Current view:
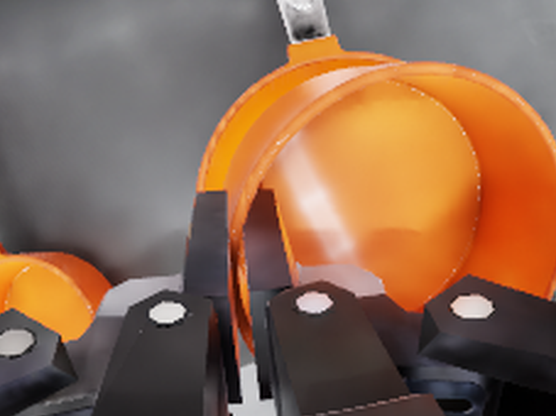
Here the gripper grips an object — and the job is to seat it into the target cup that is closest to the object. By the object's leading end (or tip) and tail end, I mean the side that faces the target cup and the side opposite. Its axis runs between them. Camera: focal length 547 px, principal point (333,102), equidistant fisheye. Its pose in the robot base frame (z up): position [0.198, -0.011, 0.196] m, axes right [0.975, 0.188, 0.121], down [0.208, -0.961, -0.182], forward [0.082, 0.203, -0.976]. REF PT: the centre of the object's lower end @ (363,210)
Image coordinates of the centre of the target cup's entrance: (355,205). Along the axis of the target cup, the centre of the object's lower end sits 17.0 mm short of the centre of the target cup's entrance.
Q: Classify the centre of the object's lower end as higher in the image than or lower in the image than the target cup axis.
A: lower

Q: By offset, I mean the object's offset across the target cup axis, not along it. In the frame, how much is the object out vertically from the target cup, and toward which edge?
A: 1.2 mm, toward the bottom edge

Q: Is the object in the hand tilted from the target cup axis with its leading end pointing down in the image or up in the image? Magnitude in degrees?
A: up, 15.1 degrees

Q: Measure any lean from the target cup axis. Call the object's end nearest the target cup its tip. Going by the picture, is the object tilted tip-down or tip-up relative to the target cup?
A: tip-up

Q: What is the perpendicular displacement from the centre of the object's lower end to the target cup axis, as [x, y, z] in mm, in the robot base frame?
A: [0.7, 1.4, 0.0]

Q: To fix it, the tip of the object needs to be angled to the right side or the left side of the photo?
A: It needs to be angled to the right side.

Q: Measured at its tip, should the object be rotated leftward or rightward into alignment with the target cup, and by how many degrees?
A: Rightward, 9.7°

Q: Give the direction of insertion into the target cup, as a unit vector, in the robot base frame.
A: [0.00, 0.00, -1.00]
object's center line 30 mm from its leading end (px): (413,250)
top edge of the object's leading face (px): (375,67)
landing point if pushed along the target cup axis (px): (352,209)
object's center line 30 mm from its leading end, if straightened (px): (390,212)
